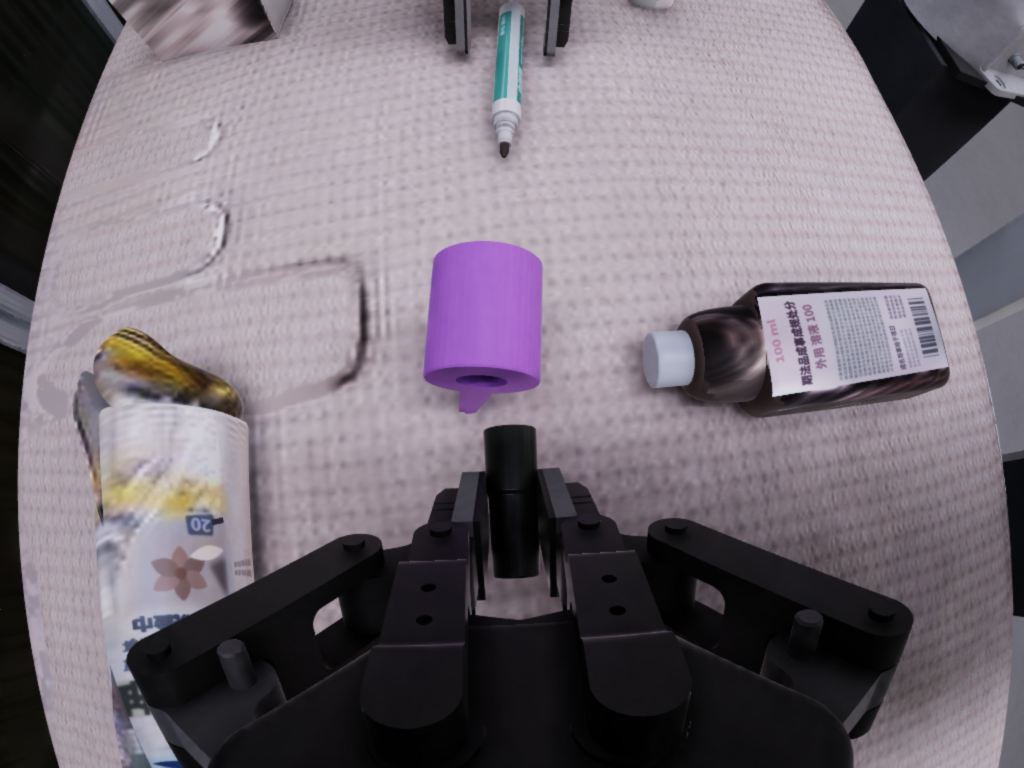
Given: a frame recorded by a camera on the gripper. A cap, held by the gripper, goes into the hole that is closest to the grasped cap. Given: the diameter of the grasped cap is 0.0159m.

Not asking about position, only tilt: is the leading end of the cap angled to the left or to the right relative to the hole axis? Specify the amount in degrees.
Left, 5°
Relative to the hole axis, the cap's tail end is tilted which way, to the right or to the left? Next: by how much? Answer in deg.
Right, 5°
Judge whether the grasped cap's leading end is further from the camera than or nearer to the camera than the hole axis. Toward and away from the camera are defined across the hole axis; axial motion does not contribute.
Nearer
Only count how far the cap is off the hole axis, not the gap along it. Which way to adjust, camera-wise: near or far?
Far.
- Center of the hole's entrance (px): (481, 381)
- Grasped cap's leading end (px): (509, 429)
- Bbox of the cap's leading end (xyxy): [483, 424, 536, 434]
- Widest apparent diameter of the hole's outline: 52 px
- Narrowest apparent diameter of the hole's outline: 12 px
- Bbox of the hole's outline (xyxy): [455, 375, 507, 387]
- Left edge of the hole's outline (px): (455, 380)
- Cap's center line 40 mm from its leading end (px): (516, 563)
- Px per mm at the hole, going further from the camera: 0.7
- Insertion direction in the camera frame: [0.04, -0.97, 0.22]
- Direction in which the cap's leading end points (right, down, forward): [-0.05, -0.96, 0.28]
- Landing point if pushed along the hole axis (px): (511, 377)
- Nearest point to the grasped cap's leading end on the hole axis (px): (479, 431)
